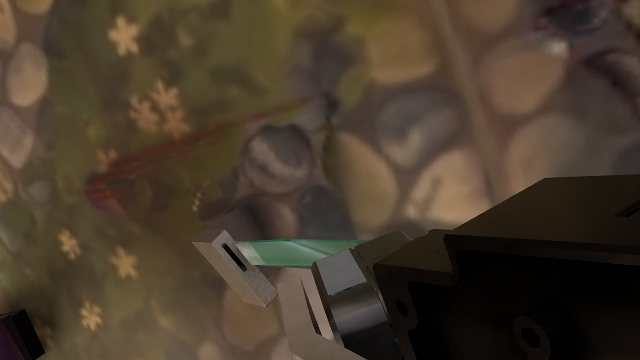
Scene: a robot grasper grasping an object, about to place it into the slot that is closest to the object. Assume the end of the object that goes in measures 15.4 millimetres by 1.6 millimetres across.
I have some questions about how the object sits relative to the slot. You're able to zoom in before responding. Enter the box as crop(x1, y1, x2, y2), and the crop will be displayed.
crop(200, 190, 300, 290)
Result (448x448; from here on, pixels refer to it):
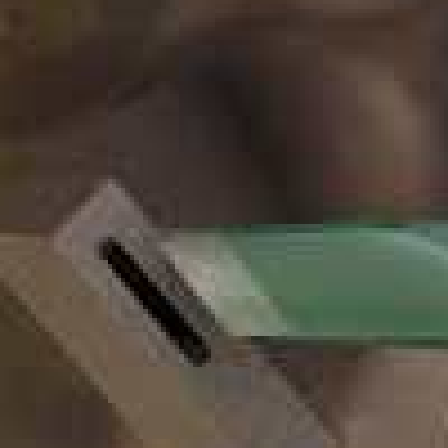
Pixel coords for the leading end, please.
(194, 282)
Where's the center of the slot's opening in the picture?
(154, 301)
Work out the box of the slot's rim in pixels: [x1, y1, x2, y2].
[105, 245, 202, 357]
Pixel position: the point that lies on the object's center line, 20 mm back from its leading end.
(277, 285)
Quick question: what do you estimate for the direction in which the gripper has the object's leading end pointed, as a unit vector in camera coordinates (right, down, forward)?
[-0.53, 0.07, 0.84]
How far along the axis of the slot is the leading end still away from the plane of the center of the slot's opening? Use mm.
3.0 mm
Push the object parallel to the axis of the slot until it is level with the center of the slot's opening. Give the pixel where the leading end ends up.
(184, 281)
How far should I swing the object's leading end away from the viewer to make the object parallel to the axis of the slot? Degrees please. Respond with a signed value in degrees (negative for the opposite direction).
3
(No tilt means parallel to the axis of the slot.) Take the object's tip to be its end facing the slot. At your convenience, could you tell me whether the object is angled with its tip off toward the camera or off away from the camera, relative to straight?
Toward
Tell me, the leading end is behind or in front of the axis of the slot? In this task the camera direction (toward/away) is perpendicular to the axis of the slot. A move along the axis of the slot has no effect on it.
Behind
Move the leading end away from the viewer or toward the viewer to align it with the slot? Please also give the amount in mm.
3.3 mm toward
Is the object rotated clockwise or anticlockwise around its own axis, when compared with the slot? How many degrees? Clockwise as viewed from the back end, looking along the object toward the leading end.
2° clockwise
